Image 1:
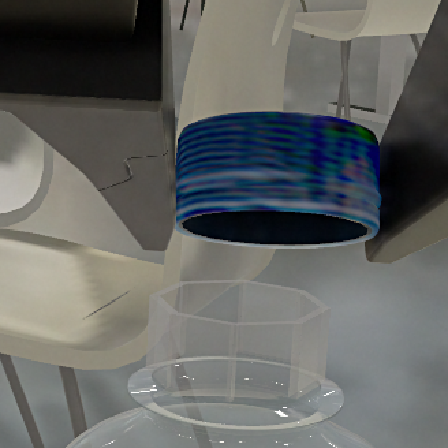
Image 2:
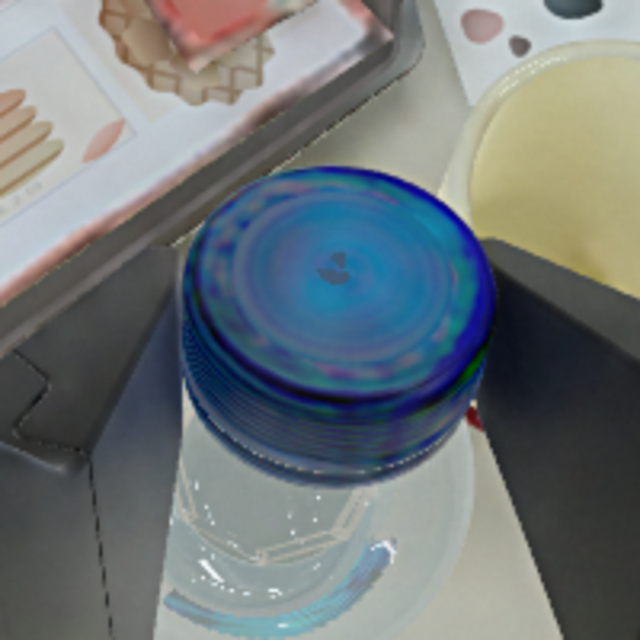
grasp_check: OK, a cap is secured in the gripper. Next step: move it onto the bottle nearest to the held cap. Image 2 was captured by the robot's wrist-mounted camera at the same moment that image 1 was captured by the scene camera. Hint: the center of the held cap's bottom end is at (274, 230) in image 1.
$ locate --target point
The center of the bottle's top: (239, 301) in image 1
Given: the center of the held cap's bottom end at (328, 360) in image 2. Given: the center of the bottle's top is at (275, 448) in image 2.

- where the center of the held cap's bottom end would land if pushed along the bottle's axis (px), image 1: (270, 288)
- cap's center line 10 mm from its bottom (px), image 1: (276, 168)
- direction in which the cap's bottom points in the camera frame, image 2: [-0.03, 0.69, 0.73]
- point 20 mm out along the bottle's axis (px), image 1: (247, 173)

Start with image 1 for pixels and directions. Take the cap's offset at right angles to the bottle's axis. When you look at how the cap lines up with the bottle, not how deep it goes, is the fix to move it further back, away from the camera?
No

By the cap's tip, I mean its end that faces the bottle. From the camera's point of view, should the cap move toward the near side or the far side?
Toward the near side.
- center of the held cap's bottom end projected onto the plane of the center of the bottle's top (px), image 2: (321, 373)

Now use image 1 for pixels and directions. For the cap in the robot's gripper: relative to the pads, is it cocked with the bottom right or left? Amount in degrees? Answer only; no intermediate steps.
0°

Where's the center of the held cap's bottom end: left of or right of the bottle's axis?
right
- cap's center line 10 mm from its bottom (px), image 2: (337, 306)

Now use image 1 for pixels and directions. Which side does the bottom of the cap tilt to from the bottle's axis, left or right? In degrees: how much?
1° right
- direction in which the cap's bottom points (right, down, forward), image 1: [-0.06, 0.99, -0.14]
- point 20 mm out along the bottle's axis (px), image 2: (284, 430)

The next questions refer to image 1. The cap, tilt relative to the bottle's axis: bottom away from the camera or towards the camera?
towards

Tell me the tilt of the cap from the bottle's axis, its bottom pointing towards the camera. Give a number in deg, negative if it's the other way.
23
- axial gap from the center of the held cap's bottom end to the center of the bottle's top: 9.4 mm

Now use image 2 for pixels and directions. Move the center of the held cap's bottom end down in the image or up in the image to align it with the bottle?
down
